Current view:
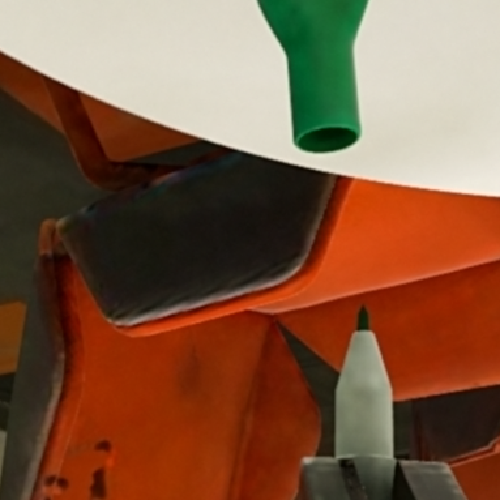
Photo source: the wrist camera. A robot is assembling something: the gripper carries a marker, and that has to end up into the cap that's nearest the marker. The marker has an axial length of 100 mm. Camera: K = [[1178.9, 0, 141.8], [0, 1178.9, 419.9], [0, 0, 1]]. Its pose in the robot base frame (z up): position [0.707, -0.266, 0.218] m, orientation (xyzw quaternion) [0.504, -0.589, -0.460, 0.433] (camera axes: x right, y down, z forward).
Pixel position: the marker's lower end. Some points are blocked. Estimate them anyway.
[363, 302]

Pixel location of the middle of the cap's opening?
[327, 139]

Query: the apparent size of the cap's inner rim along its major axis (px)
60

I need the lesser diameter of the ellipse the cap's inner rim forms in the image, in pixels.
25

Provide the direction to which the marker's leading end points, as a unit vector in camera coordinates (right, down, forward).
[0.03, -0.98, 0.21]

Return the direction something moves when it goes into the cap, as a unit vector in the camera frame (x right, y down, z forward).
[-0.05, -0.98, 0.20]

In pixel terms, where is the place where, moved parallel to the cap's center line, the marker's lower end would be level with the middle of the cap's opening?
[348, 138]

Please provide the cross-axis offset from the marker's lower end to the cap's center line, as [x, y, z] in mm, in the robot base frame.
[0.1, 3.3, 0.0]

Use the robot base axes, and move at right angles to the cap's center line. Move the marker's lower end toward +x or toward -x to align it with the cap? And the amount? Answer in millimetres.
0 mm

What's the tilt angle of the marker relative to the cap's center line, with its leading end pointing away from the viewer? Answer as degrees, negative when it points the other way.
1.3

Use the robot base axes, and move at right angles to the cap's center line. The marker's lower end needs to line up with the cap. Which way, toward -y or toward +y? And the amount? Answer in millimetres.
3 mm +y

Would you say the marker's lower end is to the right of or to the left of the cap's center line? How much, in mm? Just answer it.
3 mm right

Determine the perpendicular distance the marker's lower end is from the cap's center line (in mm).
3
